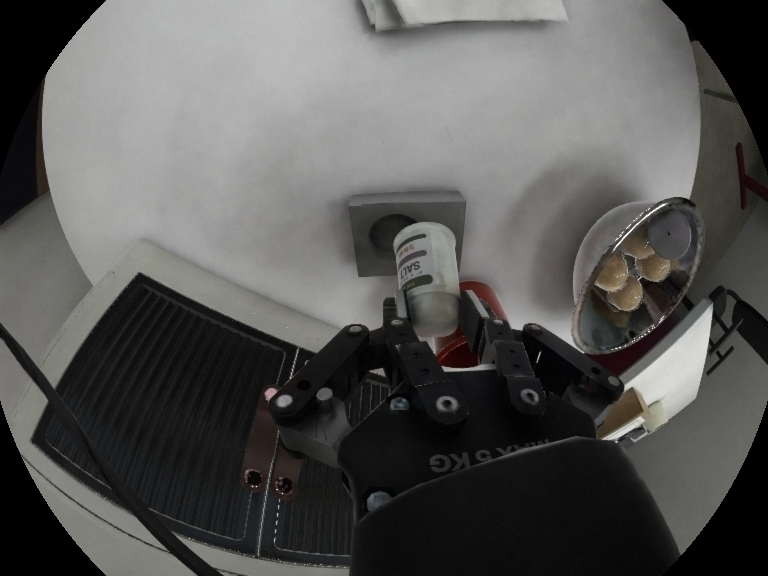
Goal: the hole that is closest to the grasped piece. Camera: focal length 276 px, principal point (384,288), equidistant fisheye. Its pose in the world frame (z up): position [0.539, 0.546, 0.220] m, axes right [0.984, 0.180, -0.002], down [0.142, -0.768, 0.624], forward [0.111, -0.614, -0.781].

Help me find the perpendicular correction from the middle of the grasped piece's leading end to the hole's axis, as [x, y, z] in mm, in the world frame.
[-17.4, -13.4, 0.0]
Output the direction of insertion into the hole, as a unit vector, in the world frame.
[0.00, 0.00, -1.00]
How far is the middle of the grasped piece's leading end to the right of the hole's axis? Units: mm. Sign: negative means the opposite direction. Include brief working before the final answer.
Leading end at (424,243), hole at (395,239)
Gap along the axis ≈ 22.6 mm
Pushed straight in, it lands at (420,229)
Its miss has a component of 26.5 px right
Scale that way ≈ 1.26 px/mm
Offset = 26.5 / 1.26 = 21.0 mm
Answer: 21.0
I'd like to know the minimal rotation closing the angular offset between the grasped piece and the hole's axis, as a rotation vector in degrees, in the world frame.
[-20, -5, 0]
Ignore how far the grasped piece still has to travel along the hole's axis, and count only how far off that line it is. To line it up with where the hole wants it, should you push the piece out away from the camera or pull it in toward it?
Push out
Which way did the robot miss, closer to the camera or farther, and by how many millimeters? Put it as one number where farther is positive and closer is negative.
-6.3 mm
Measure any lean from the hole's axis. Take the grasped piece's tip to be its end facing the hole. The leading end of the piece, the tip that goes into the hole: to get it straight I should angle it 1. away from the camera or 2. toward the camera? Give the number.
1
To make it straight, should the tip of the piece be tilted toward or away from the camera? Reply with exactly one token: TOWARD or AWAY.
AWAY
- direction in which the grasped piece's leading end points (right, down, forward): [-0.02, -0.86, 0.52]
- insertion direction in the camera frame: [0.00, -0.62, 0.78]
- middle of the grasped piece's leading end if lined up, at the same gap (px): (396,254)
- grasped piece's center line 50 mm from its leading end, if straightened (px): (434,286)
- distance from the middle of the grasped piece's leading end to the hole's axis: 22.0 mm
